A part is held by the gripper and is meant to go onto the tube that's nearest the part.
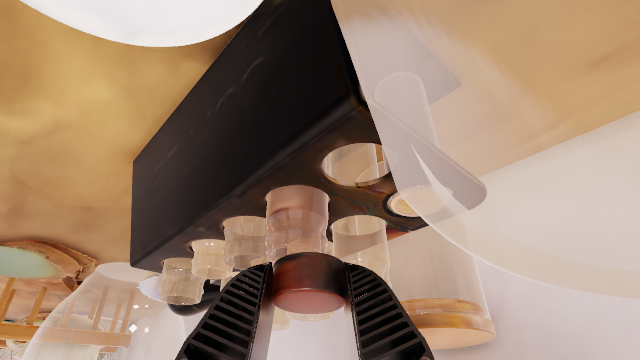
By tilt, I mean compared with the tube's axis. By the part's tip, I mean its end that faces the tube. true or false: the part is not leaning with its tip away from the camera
false
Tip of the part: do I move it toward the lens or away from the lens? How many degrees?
Toward the lens, 5°
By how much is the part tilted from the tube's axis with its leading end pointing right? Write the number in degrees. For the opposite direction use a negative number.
2
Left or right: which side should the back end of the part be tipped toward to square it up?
Right
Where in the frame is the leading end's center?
[310, 267]
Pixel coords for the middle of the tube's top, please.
[296, 256]
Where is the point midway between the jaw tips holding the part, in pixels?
[308, 274]
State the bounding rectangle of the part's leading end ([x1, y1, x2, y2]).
[273, 251, 346, 281]
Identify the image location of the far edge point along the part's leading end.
[309, 281]
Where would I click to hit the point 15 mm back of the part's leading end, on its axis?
[308, 303]
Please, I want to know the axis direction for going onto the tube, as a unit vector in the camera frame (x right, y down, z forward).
[-0.01, -0.84, 0.54]
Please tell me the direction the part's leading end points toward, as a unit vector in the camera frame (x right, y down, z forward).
[0.01, -0.79, 0.61]
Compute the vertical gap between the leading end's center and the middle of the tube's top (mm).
6 mm
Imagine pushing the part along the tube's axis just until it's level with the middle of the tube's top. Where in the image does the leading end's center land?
[310, 255]
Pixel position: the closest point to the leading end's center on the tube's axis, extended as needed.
[296, 269]
